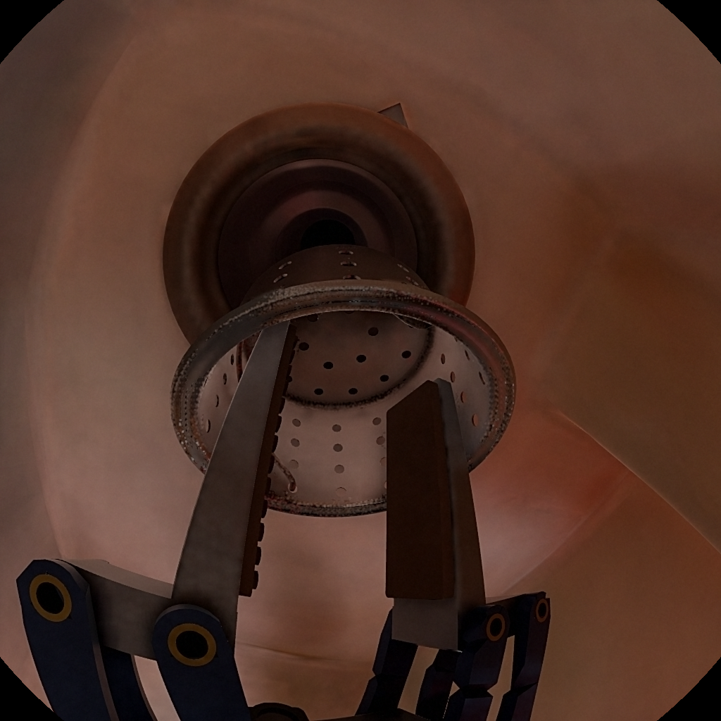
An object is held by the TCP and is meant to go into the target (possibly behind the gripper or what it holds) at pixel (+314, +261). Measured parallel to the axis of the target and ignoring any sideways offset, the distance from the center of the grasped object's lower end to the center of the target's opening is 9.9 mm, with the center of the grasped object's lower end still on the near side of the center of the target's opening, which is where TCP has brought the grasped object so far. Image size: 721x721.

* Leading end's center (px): (338, 338)
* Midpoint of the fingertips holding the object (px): (350, 377)
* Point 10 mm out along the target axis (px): (311, 263)
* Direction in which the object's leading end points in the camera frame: [-0.10, -0.63, 0.77]
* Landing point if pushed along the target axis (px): (337, 329)
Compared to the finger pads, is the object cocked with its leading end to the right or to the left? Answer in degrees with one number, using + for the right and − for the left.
-1
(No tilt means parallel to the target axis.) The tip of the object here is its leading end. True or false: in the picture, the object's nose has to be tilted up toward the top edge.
False
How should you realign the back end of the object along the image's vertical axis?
Tilt it up
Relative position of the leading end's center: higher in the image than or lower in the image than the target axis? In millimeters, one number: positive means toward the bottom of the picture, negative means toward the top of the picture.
23.7
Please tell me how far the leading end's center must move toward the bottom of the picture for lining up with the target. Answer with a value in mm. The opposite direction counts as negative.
-23.7
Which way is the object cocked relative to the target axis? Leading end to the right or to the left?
Left
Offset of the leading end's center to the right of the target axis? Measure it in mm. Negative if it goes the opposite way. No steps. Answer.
7.5
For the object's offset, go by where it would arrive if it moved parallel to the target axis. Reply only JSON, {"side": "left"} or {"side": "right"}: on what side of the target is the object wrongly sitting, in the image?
{"side": "right"}
